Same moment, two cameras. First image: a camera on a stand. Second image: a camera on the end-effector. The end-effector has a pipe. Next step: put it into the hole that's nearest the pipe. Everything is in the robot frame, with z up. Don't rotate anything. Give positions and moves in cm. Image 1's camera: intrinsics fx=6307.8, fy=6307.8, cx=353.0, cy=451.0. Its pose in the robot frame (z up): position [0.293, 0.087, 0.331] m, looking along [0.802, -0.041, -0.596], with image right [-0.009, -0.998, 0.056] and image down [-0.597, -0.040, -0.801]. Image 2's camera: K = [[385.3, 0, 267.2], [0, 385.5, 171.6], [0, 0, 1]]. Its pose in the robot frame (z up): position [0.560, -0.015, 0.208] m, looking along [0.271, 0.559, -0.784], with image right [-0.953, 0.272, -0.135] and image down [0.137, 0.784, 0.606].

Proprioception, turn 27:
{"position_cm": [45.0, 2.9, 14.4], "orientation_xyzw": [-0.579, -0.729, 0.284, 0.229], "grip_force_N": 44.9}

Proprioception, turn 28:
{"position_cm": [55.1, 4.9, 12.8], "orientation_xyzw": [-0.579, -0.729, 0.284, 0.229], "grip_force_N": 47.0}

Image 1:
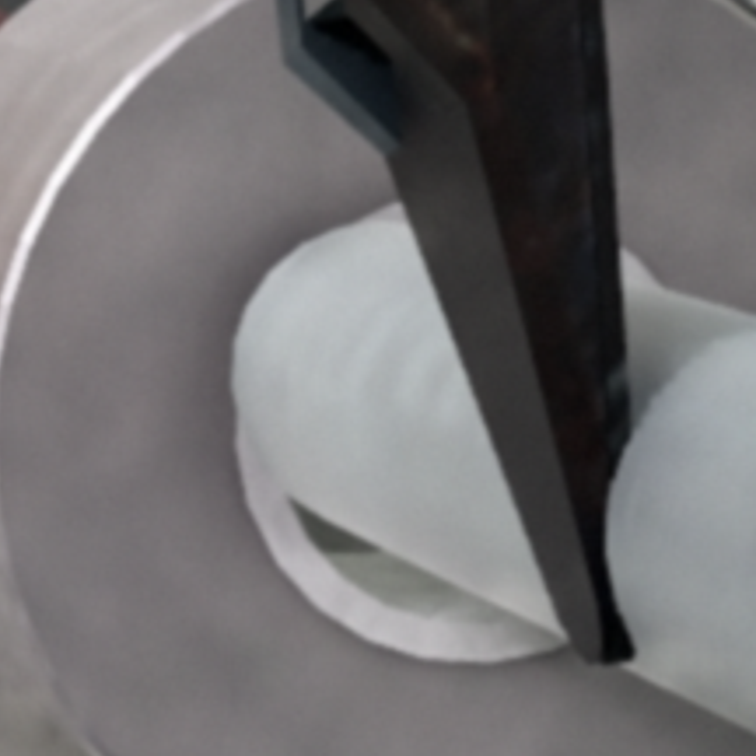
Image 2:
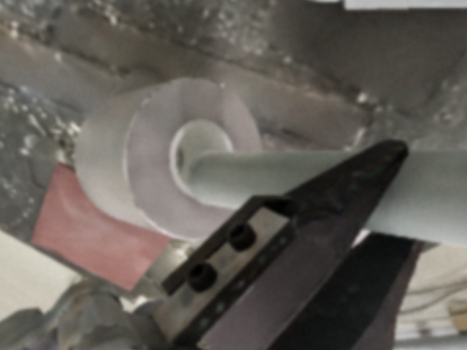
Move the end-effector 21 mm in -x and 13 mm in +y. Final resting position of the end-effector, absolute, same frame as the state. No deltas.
[53.0, 6.2, 12.8]
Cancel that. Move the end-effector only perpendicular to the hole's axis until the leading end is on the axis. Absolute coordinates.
[55.0, 4.3, 12.4]
